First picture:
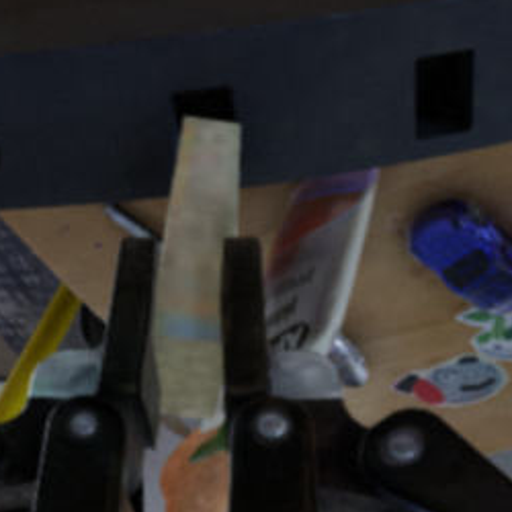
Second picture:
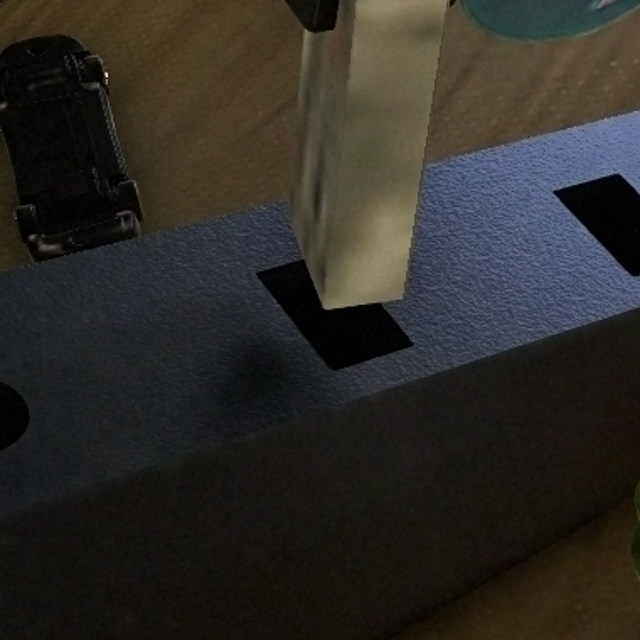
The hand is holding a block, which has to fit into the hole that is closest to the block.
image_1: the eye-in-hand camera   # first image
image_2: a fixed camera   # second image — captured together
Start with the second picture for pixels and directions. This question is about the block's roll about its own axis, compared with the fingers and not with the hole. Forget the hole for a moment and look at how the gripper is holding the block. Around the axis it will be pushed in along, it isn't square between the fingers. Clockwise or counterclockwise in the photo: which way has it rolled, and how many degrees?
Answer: clockwise, 10 degrees

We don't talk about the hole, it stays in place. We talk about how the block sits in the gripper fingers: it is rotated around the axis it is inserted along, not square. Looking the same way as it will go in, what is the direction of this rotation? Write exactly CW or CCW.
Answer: CW

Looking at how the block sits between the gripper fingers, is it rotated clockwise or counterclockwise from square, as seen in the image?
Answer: Clockwise

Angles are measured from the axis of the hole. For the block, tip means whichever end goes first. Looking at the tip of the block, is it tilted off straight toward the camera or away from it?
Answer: Away

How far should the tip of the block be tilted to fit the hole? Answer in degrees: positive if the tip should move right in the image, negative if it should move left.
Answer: -4°

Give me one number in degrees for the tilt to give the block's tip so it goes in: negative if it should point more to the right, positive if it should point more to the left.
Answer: +4°

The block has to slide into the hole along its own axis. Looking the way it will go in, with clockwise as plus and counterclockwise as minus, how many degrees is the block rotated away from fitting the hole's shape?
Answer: +15°

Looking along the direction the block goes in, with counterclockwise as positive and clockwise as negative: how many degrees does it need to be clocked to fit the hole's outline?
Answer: 15°
